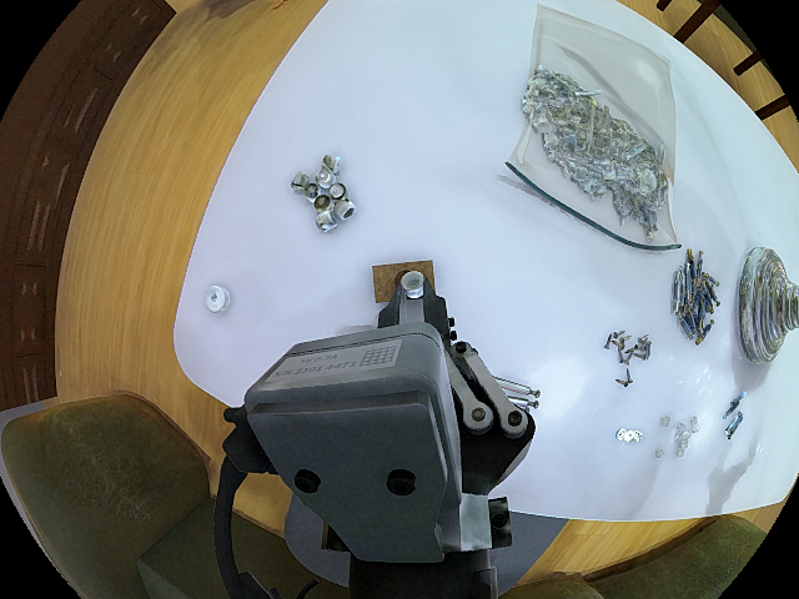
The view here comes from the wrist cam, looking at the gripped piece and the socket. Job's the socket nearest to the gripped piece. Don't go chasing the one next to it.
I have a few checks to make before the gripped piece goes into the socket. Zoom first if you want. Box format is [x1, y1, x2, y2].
[330, 230, 460, 360]
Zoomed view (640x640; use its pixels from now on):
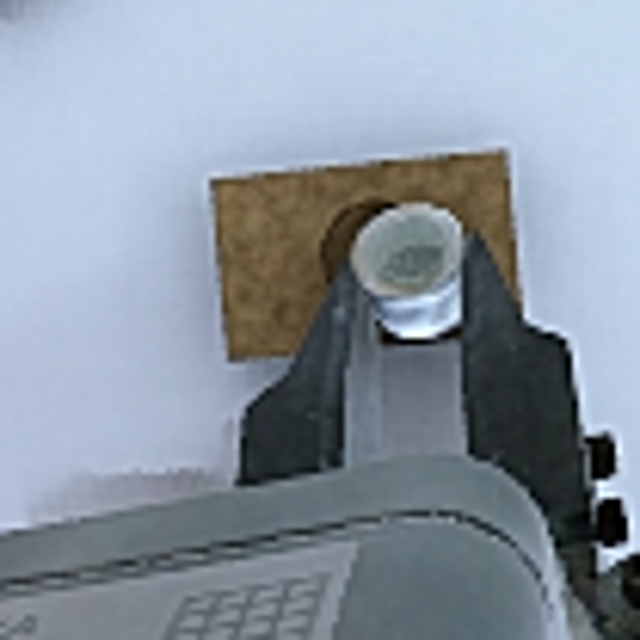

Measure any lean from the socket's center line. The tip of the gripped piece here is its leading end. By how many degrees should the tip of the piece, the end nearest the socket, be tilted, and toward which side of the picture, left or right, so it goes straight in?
11° to the left

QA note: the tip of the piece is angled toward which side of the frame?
Right

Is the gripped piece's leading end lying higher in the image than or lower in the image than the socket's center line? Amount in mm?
6 mm lower

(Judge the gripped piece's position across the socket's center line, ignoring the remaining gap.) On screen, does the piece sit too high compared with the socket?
No

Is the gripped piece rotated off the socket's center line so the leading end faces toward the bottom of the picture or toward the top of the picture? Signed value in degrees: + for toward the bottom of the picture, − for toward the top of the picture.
32

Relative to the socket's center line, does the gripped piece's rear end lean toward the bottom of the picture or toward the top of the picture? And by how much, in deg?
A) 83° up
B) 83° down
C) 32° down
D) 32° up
D

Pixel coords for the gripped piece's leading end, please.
(426, 298)

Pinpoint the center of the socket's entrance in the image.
(376, 255)

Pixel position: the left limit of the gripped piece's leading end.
(374, 303)

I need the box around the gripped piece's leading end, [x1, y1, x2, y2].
[374, 254, 478, 343]

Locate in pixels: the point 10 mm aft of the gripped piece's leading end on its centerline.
(410, 256)

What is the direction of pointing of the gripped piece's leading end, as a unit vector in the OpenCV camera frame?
[0.25, 0.52, 0.82]

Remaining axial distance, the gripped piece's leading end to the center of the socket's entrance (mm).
Can't tell exactly when looking along the axis: about 0 to 18 mm. A side view would help.

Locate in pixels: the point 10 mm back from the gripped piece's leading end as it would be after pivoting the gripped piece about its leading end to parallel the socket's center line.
(424, 296)

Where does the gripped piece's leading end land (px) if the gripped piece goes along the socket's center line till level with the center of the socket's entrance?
(428, 299)

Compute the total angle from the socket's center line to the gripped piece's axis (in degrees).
34
